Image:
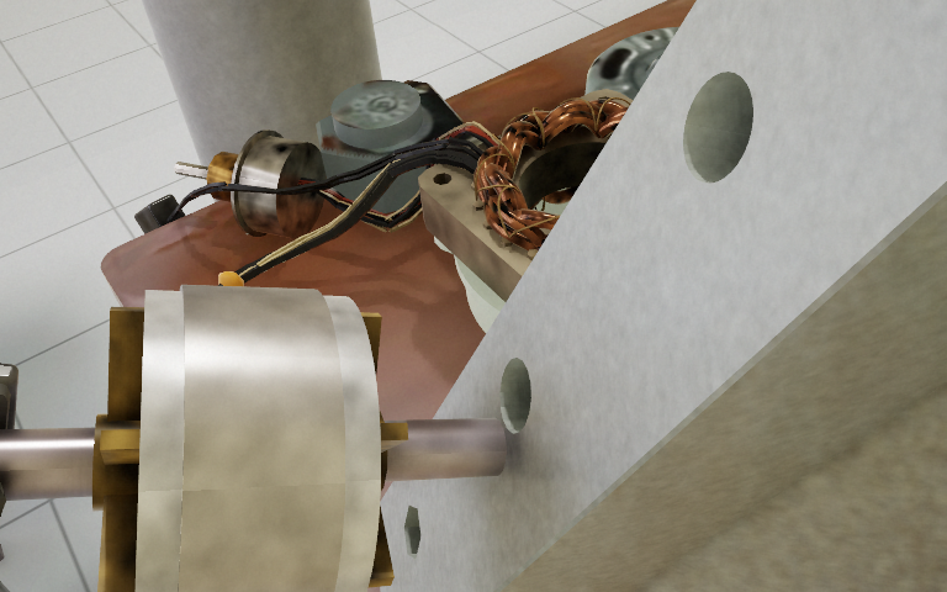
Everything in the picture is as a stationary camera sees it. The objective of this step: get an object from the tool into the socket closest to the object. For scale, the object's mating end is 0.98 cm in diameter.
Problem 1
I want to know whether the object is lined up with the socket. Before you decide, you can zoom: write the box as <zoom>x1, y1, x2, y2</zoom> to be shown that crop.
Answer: <zoom>300, 332, 560, 592</zoom>
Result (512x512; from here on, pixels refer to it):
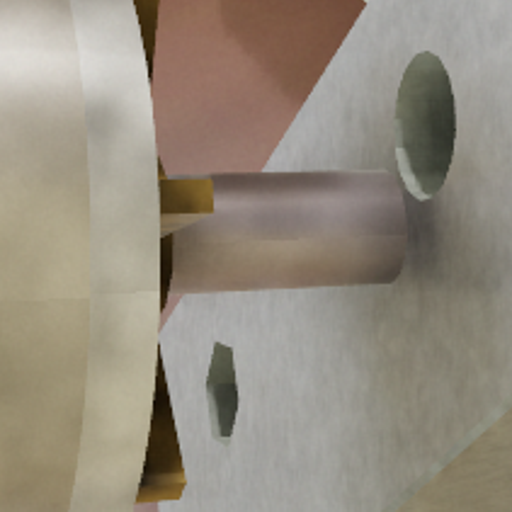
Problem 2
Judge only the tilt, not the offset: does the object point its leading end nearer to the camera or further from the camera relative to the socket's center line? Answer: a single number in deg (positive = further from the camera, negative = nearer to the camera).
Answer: 0
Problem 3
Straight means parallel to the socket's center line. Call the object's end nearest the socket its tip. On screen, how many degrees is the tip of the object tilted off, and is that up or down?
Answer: 2°, up
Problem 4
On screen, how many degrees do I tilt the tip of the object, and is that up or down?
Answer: 2°, down
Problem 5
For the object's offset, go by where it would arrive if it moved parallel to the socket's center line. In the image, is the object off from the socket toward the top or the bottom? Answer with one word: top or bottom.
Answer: bottom
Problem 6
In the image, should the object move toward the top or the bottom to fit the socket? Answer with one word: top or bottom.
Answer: top
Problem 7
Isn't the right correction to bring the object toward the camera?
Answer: Yes
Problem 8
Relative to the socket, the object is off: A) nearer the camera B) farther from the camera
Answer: B
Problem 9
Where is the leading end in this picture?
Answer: [384, 226]
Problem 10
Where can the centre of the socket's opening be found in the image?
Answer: [423, 125]
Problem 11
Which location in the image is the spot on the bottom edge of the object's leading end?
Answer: [385, 284]
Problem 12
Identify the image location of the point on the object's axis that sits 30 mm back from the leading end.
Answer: [43, 239]
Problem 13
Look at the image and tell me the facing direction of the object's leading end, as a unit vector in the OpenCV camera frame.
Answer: [0.93, 0.03, 0.36]
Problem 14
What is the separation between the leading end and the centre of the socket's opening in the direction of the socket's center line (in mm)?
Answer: 2.5 mm
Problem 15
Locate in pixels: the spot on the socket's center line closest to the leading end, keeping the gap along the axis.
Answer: [397, 124]
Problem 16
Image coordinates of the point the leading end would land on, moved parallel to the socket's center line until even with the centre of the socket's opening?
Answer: [410, 226]
